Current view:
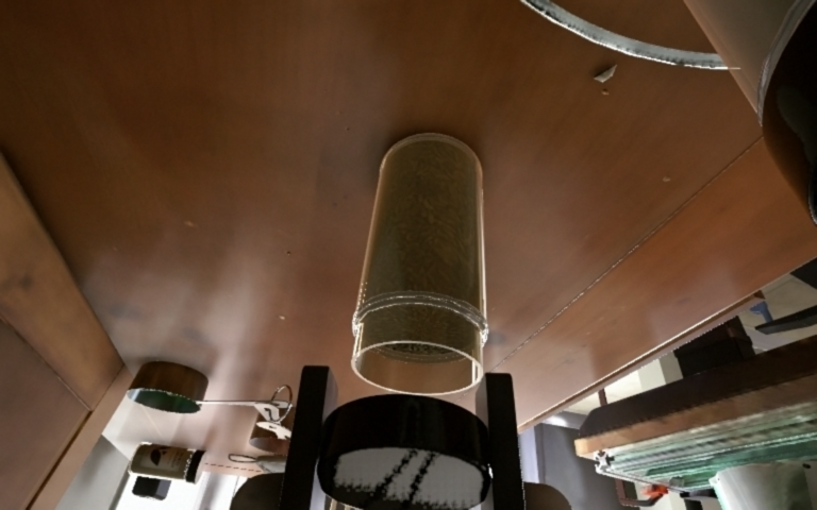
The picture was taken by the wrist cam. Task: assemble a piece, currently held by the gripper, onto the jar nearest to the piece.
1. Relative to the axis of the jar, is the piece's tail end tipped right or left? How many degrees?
1.3° right
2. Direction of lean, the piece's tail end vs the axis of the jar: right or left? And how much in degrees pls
1.3° right
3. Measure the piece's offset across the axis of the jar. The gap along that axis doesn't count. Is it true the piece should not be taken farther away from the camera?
No
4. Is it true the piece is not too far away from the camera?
Yes
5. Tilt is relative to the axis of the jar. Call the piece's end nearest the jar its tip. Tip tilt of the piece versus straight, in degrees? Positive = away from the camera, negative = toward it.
+10.7°
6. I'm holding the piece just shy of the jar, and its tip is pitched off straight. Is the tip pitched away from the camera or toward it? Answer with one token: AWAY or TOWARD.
AWAY
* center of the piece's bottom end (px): (405, 437)
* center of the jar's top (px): (416, 371)
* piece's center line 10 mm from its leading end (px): (403, 476)
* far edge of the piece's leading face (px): (403, 472)
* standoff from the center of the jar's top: 19.8 mm
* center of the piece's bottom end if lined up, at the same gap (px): (411, 440)
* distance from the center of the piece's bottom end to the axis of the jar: 2.4 mm
